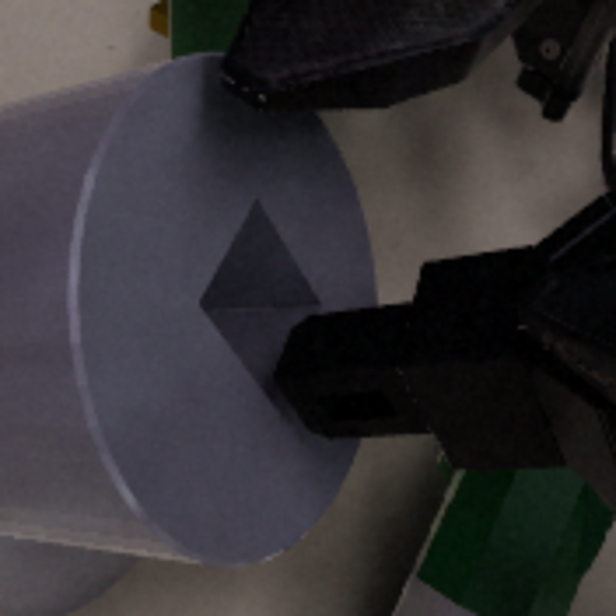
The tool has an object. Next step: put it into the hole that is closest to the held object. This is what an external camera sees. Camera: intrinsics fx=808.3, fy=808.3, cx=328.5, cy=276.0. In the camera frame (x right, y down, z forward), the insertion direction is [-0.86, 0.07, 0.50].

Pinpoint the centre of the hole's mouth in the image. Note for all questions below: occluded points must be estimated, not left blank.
[267, 304]

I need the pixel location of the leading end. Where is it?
[298, 379]

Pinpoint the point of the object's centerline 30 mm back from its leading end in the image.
[542, 356]

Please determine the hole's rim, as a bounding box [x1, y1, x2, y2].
[198, 197, 321, 410]

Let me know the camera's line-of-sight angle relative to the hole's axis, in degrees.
55°

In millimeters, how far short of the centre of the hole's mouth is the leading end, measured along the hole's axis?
1.7 mm

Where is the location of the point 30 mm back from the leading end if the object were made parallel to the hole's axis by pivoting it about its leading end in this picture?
[540, 378]

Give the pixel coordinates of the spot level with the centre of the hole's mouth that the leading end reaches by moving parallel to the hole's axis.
[286, 379]

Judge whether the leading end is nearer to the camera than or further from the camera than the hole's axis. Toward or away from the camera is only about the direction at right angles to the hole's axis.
further

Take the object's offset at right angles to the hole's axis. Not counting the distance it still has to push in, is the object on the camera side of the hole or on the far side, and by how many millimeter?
On the far side, 3.9 mm.

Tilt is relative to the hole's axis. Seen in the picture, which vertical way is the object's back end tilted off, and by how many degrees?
Up, 4°

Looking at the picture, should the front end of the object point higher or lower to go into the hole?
higher

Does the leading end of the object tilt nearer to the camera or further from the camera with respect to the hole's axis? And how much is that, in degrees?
nearer, 3°

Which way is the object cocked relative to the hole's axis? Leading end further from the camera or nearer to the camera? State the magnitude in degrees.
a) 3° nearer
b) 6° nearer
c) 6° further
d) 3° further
a

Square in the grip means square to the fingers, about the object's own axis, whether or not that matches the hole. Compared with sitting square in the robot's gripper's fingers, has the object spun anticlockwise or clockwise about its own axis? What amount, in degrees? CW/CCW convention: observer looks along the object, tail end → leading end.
anticlockwise, 1°

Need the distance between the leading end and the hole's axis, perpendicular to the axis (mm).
10.0 mm
